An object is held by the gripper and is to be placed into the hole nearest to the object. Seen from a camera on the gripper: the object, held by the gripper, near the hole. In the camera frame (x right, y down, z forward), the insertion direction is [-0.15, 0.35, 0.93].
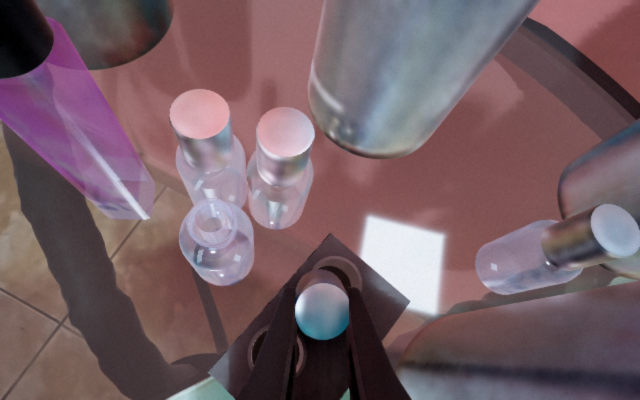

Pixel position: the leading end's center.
(319, 293)
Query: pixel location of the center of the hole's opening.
(335, 282)
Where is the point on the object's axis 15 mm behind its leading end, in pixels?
(322, 305)
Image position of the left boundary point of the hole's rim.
(311, 282)
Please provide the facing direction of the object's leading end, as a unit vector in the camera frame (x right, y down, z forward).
[-0.05, 0.00, 1.00]
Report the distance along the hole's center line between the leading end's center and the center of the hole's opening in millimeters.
Unclear from nearly end-on: about 1 to 17 mm. A look from the side would help.
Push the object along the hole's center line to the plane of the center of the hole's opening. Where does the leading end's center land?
(317, 295)
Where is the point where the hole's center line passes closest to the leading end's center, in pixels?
(338, 280)
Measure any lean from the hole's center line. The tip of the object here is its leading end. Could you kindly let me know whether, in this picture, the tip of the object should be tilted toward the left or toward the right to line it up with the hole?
The tip should be tilted toward the left.
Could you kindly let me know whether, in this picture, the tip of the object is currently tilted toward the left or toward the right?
The tip is tilted toward the right.
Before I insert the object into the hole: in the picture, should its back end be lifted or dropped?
Lifted
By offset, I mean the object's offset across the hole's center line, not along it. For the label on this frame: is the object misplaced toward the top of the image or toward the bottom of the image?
Bottom
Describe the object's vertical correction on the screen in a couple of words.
Move it up
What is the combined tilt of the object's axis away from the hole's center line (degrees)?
21°
